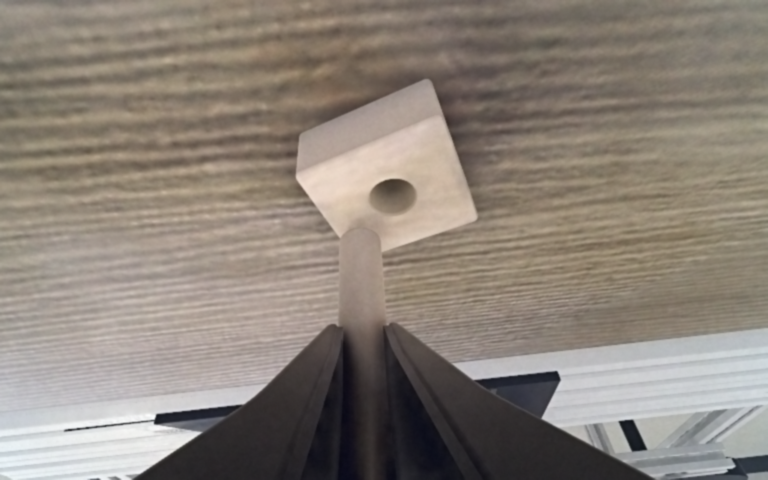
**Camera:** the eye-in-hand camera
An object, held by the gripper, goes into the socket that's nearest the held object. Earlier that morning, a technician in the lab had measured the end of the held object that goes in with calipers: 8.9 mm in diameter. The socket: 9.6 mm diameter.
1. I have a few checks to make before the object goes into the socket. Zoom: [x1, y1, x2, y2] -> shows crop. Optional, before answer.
[260, 100, 540, 380]
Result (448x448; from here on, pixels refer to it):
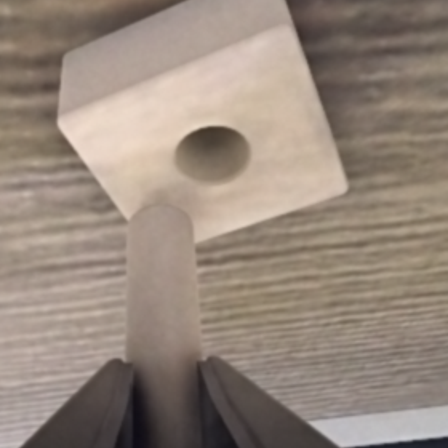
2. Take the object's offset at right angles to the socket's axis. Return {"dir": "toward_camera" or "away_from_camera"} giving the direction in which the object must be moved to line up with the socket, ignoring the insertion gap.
{"dir": "toward_camera"}
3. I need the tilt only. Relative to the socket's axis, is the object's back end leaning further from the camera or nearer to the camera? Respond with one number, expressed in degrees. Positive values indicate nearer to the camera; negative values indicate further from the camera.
0
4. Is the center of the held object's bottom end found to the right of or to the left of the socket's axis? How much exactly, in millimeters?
7.7 mm left
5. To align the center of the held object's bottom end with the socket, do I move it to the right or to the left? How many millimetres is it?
7.7 mm right
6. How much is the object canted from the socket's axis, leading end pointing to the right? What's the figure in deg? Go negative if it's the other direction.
+2
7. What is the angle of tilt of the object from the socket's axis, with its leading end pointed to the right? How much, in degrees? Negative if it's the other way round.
+2
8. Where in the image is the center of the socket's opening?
[212, 158]
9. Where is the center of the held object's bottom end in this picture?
[160, 225]
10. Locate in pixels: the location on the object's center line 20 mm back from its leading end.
[162, 353]
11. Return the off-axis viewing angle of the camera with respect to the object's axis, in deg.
47
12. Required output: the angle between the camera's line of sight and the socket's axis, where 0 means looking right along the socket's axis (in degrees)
41
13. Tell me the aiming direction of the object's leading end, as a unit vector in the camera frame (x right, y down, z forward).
[-0.05, -0.73, 0.68]
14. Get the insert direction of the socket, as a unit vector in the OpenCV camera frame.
[-0.08, -0.72, 0.69]
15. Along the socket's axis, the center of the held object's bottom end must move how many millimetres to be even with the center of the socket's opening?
3.2 mm
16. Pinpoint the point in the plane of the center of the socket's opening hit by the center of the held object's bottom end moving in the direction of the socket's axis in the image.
[159, 208]
